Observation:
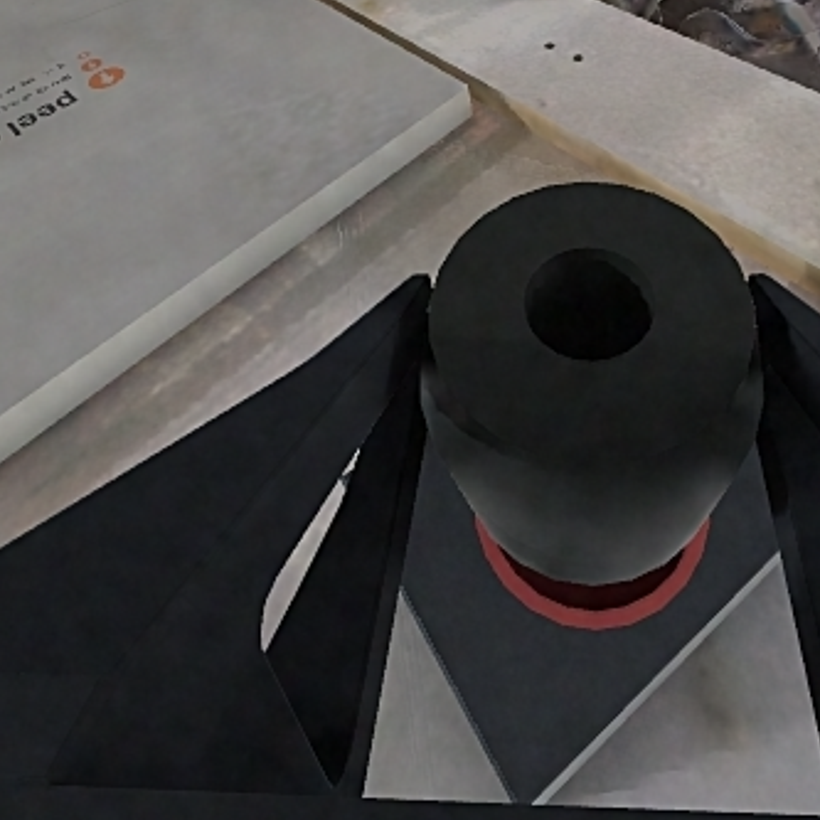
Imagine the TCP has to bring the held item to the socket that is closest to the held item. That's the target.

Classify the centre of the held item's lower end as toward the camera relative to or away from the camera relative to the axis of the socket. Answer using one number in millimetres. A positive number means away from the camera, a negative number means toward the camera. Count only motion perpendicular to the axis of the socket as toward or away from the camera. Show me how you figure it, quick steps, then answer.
Leading end at (588, 437), socket at (590, 490)
Gap along the axis ≈ 55.0 mm
Pushed straight in, it lands at (586, 529)
Its miss has a component of 39.0 px toward the camera
Scale that way ≈ 4.3 px/mm
Offset = 39.0 / 4.3 = 9.1 mm
So: -9.1
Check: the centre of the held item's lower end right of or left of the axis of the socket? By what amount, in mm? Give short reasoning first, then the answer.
Leading end at (588, 437), socket at (590, 490)
Gap along the axis ≈ 55.0 mm
Pushed straight in, it lands at (586, 529)
Its miss has a component of 3.0 px left
Scale that way ≈ 4.06 px/mm
Offset = 3.0 / 4.06 = 0.7 mm
So: Left, 0.7 mm
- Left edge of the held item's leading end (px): (459, 431)
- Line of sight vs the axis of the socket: 19°
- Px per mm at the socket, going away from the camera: 4.2
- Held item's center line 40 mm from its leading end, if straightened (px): (589, 322)
